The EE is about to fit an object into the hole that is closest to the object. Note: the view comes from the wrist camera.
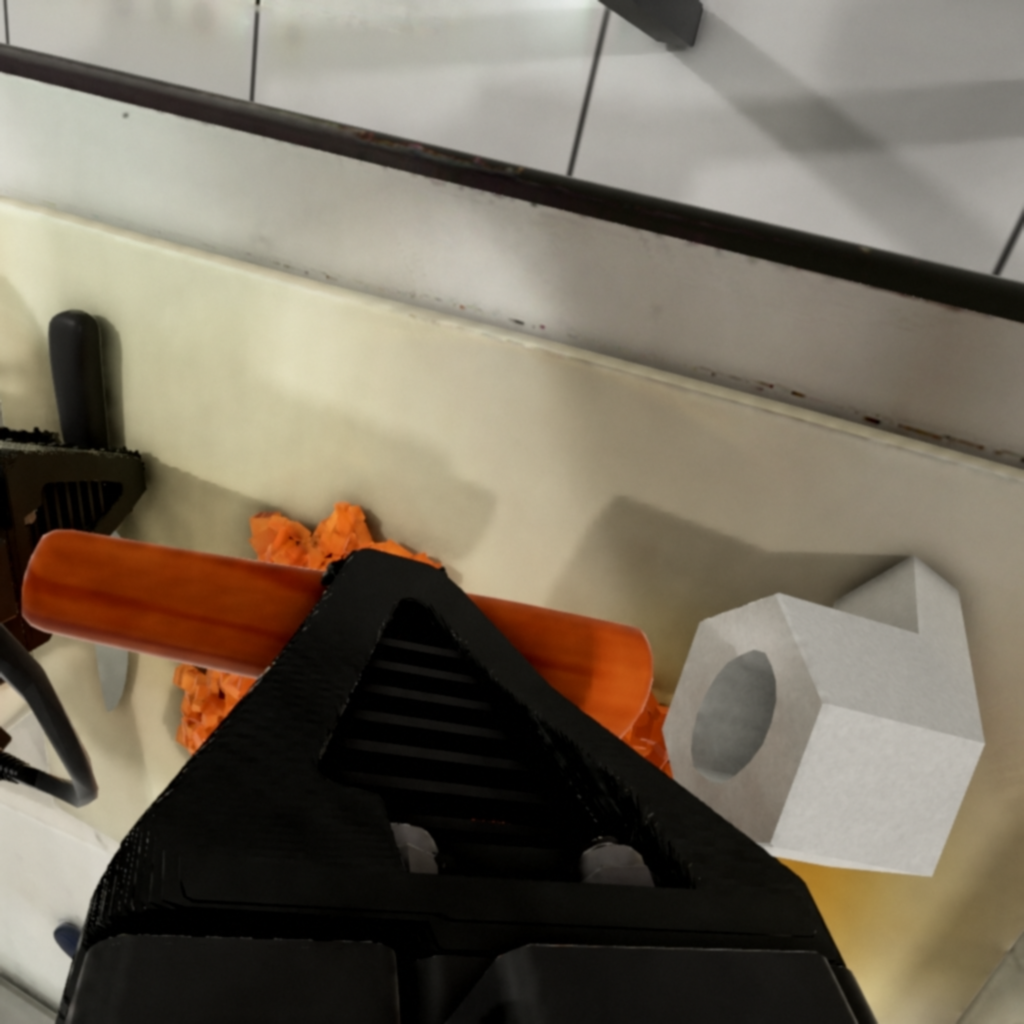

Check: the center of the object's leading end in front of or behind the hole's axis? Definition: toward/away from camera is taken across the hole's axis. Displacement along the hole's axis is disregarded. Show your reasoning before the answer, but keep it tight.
Leading end at (624,693), hole at (730,718)
Gap along the axis ≈ 23.3 mm
Pushed straight in, it lands at (728,717)
Its miss has a component of 2.0 px away from the viewer
Scale that way ≈ 2.95 px/mm
Offset = 2.0 / 2.95 = 0.7 mm
So: behind

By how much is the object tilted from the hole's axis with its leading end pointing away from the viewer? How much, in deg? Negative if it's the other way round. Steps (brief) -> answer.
Leading end at (624,693)
50 mm back along its center line: (374,643)
If it were straight, that would be at (370,632)
The difference has a component of 4.6 px toward the viewer
At about 0.88 px/mm, that's 4.6 / 0.88 = 5.2 mm
Its tail end leans asin(5.2 / 50) = 6° that way, so its leading end points away from the viewer
So: 6

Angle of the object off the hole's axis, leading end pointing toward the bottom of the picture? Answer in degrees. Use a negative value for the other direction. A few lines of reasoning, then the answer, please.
Leading end at (624,693)
50 mm back along its center line: (374,643)
If it were straight, that would be at (370,632)
The difference has a component of 9.0 px toward the bottom of the picture
At about 5.98 px/mm, that's 9.0 / 5.98 = 1.5 mm
Its tail end leans asin(1.5 / 50) = 2° that way, so its leading end points toward the top of the picture
So: -2

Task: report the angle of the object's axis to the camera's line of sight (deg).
57°

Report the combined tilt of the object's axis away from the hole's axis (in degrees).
6°
